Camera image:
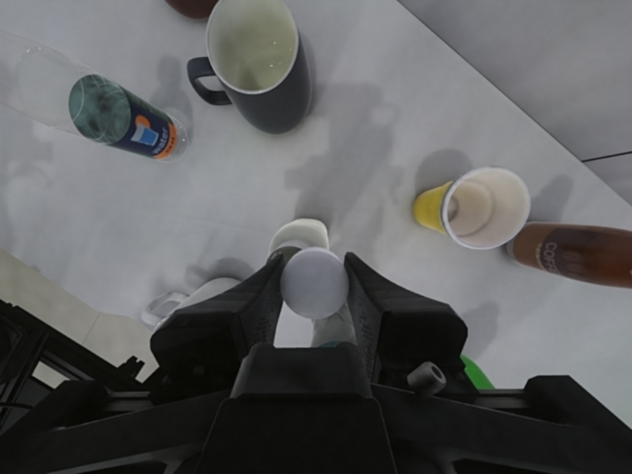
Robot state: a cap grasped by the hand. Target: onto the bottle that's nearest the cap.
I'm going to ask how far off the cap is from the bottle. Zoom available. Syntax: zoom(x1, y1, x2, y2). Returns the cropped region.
zoom(250, 210, 400, 360)
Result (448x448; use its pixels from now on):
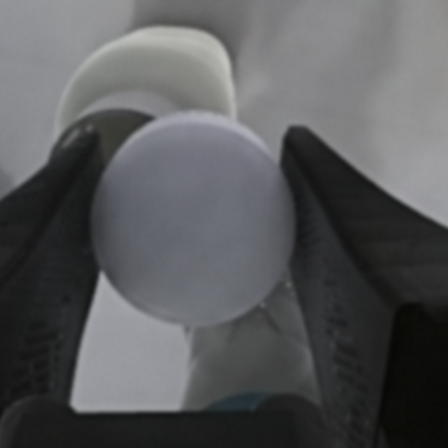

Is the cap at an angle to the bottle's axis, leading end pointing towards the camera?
no

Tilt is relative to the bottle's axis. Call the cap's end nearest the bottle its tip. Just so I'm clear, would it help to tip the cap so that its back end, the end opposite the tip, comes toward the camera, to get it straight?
No
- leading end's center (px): [194, 201]
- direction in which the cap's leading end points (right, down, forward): [0.01, -0.05, 1.00]
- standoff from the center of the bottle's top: 3 mm
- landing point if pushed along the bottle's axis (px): [195, 196]
